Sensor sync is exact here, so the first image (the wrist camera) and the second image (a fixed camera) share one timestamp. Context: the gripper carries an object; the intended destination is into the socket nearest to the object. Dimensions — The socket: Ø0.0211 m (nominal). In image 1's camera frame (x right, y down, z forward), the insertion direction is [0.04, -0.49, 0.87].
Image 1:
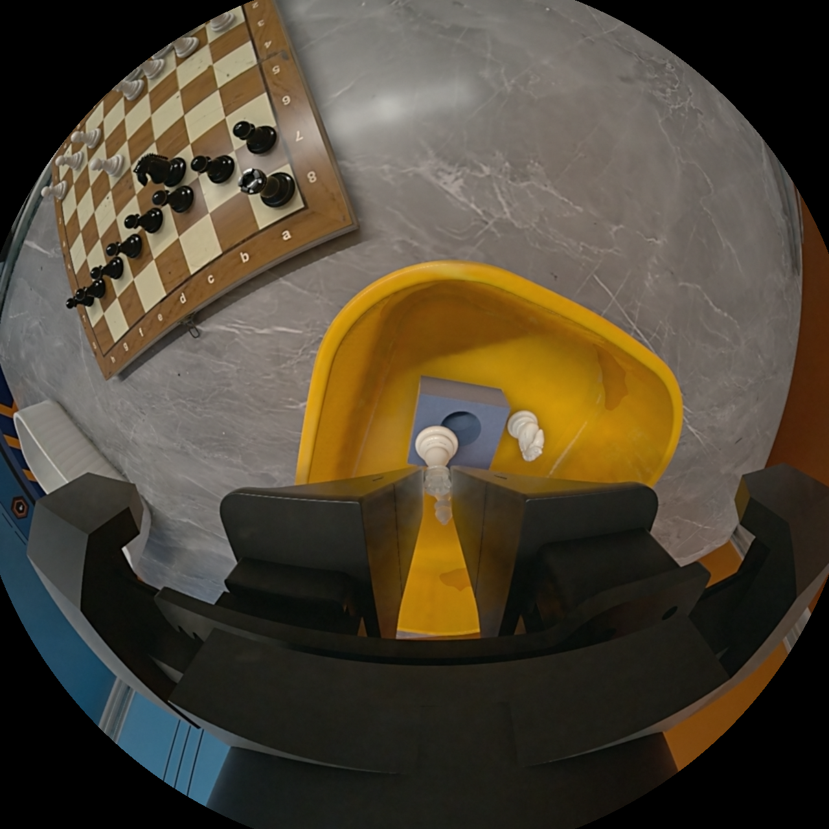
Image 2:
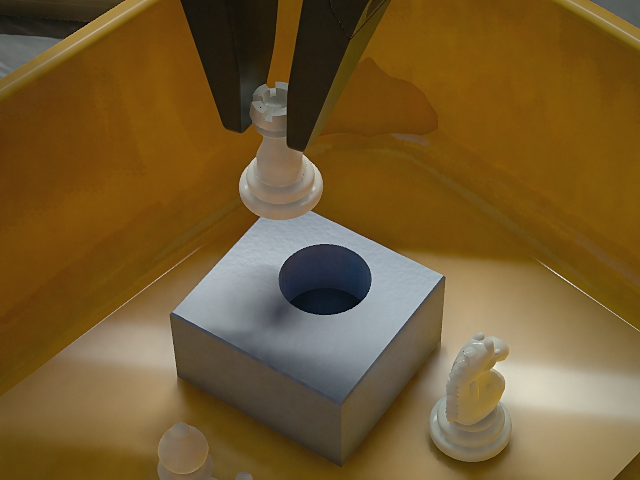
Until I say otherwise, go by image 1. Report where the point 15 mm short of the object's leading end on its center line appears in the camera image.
[436, 463]
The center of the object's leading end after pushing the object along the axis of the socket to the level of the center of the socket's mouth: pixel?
[435, 421]
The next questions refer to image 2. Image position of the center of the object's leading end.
[281, 191]
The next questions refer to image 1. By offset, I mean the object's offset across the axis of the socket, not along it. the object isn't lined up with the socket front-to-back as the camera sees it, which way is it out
forward, toward the camera
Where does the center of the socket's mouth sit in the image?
[460, 429]
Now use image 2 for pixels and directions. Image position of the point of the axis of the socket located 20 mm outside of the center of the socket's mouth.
[324, 219]
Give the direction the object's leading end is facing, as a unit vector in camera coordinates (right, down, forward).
[0.02, 0.66, 0.75]
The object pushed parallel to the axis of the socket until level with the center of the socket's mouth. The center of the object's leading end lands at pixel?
[283, 247]
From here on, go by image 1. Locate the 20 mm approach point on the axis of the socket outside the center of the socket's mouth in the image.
[464, 453]
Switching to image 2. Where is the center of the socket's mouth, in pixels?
[325, 278]
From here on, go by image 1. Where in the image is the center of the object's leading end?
[436, 442]
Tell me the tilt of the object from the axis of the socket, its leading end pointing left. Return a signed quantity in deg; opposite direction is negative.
-0.4
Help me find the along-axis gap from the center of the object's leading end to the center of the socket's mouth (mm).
19
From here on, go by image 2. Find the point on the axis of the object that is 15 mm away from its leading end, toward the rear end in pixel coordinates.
[278, 143]
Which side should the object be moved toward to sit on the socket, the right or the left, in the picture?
right
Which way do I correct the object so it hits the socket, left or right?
right
